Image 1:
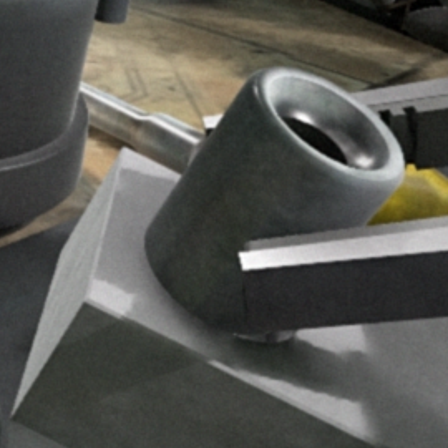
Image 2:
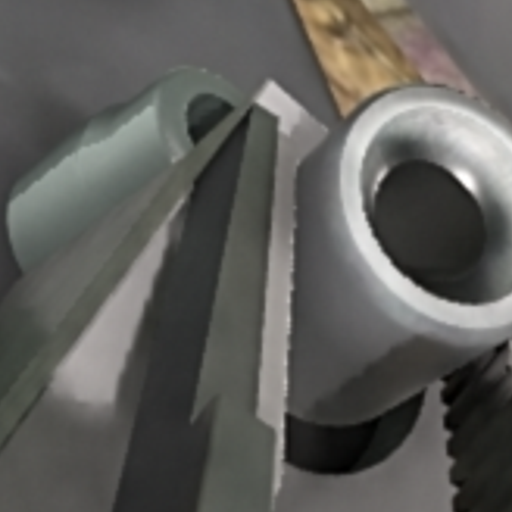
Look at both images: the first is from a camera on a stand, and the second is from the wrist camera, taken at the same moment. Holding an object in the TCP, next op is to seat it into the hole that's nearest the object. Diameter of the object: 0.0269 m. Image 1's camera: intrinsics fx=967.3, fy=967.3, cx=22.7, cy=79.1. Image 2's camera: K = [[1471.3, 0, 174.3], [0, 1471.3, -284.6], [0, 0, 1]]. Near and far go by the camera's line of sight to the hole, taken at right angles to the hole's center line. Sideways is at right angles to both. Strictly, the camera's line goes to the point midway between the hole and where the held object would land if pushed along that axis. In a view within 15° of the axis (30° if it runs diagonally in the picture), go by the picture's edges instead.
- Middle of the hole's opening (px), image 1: (227, 274)
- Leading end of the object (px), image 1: (215, 269)
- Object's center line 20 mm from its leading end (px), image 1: (277, 188)
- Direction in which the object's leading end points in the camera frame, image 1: [-0.38, 0.75, 0.54]
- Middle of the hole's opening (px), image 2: (320, 340)
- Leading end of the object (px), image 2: (321, 304)
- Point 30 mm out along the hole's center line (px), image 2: (446, 269)
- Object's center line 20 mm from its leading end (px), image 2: (391, 249)
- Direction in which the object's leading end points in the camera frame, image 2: [-0.31, 0.60, 0.74]
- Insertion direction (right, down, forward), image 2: [-0.36, 0.56, 0.74]
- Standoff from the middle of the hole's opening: 1 mm
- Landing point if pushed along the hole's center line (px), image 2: (316, 307)
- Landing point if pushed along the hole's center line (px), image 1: (211, 275)
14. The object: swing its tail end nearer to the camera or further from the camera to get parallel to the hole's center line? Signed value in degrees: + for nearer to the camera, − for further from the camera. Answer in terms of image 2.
-2
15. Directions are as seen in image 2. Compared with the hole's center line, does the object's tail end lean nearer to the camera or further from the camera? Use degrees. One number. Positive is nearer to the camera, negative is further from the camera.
2
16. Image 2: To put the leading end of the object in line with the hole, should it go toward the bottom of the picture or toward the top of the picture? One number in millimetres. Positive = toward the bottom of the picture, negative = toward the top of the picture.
3
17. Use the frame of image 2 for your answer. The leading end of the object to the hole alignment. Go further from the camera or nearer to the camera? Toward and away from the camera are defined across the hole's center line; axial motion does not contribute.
Nearer
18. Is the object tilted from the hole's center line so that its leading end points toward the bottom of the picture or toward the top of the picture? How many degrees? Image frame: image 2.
3° down
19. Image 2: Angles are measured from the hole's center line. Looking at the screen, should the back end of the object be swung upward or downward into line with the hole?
downward
